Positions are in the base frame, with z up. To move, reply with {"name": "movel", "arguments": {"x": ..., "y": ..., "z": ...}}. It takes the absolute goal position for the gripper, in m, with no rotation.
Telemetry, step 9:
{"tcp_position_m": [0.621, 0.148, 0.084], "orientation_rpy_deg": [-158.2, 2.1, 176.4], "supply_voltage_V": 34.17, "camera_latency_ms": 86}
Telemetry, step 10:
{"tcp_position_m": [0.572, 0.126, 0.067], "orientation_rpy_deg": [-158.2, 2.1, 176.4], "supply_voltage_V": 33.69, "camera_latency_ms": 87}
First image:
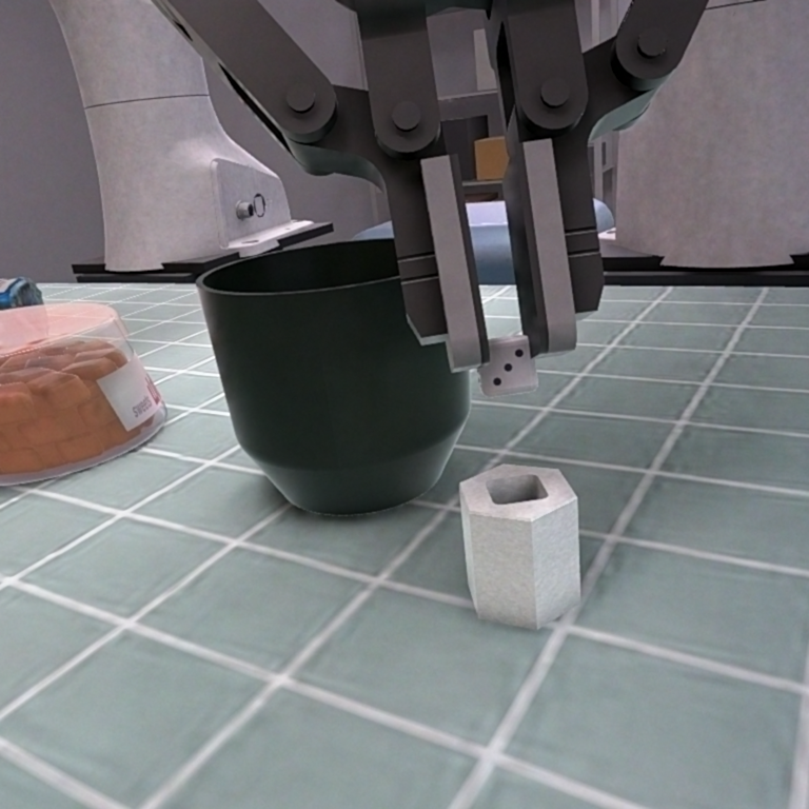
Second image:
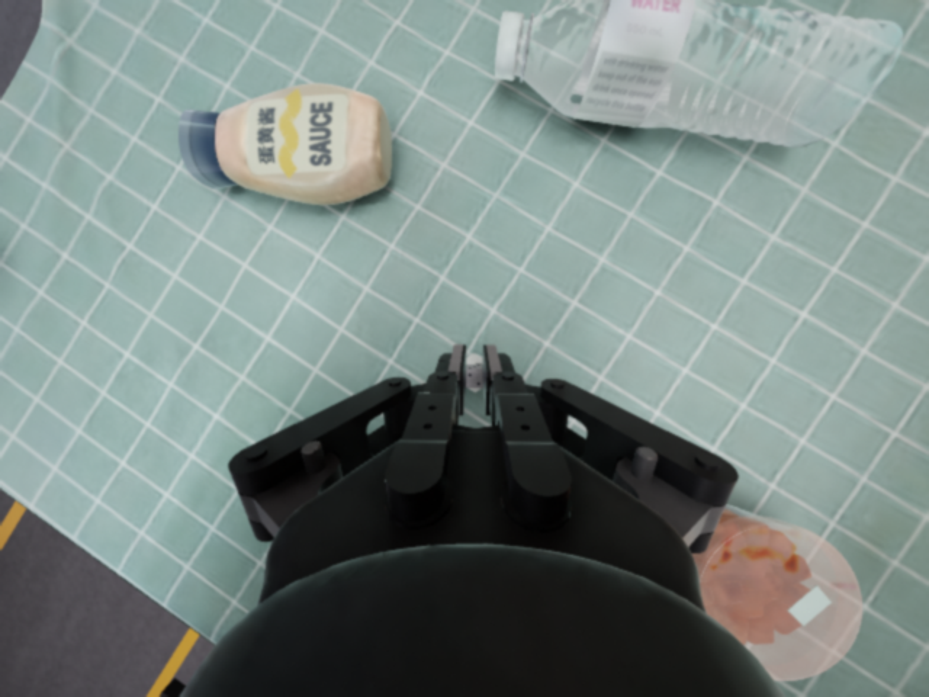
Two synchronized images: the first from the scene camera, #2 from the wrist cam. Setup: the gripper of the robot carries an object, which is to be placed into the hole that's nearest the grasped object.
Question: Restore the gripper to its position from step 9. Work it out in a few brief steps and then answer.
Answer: Now at [0.572, 0.126, 0.067]
Move by [0.049, 0.022, 0.017]
x: 0.572 + 0.049 = 0.621
y: 0.126 + 0.022 = 0.148
z: 0.067 + 0.017 = 0.084
=> {"name": "movel", "arguments": {"x": 0.621, "y": 0.148, "z": 0.084}}

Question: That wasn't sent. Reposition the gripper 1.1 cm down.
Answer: {"name": "movel", "arguments": {"x": 0.572, "y": 0.126, "z": 0.056}}
